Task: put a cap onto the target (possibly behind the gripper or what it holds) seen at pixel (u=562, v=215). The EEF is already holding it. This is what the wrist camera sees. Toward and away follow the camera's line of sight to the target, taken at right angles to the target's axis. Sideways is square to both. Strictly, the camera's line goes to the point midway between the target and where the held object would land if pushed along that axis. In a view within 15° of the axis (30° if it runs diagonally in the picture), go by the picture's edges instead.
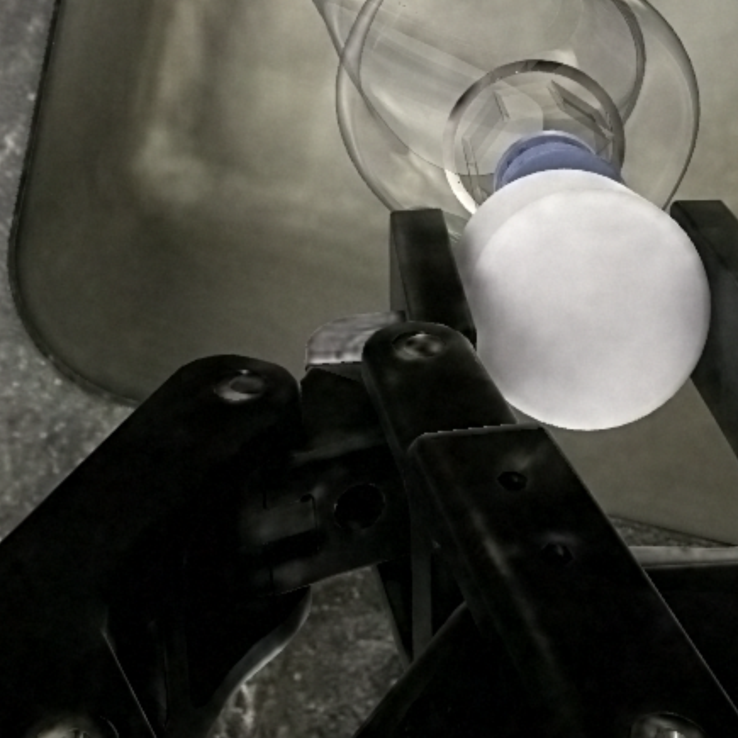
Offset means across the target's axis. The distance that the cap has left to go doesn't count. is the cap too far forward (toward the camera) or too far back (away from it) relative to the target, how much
too far back, 4.9 mm
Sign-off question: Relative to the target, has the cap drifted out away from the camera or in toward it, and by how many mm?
Out away from the camera, 4.9 mm
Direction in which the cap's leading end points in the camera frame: [-0.03, -0.07, 1.00]
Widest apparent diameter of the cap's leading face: 227 px
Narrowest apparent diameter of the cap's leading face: 221 px
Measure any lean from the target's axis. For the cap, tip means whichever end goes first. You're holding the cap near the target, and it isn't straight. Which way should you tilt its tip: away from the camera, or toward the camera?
toward
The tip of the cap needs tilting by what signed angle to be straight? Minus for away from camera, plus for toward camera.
+9°
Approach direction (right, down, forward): [0.02, -0.25, 0.97]
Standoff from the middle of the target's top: 10.4 mm
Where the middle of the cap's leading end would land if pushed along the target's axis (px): (551, 253)
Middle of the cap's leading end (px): (562, 281)
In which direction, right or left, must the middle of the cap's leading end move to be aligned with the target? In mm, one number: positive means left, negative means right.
-3.6
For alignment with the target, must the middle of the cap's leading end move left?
No
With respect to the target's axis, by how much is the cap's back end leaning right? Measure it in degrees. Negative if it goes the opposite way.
7
